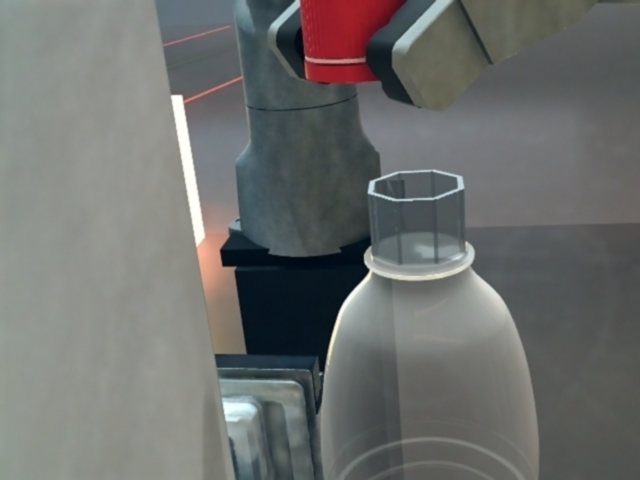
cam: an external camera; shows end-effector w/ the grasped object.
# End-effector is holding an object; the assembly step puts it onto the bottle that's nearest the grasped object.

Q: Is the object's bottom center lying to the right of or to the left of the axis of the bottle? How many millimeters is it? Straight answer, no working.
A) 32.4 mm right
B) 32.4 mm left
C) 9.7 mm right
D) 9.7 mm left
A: D
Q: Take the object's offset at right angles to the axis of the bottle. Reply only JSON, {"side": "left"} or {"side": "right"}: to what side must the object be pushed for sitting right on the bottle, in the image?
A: {"side": "right"}
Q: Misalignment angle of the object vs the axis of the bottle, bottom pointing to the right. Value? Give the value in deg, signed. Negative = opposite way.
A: +1
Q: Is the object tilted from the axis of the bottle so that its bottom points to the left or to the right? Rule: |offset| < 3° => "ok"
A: ok
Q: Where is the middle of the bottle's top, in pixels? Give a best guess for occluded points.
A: [415, 184]
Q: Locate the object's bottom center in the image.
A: [370, 72]
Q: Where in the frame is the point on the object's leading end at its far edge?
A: [371, 62]
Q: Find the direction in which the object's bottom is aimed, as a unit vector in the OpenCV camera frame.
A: [0.10, 0.92, 0.37]
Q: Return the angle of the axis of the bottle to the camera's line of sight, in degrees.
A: 72°
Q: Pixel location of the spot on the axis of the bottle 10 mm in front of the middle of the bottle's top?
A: [413, 147]
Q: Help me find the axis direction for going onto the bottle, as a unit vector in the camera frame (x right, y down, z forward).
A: [0.09, 0.92, 0.37]
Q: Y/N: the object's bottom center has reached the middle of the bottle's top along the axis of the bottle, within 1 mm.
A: no
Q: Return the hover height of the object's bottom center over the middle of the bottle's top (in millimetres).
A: 30.1 mm
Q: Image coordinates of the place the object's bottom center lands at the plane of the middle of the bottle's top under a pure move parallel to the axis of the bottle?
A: [378, 188]
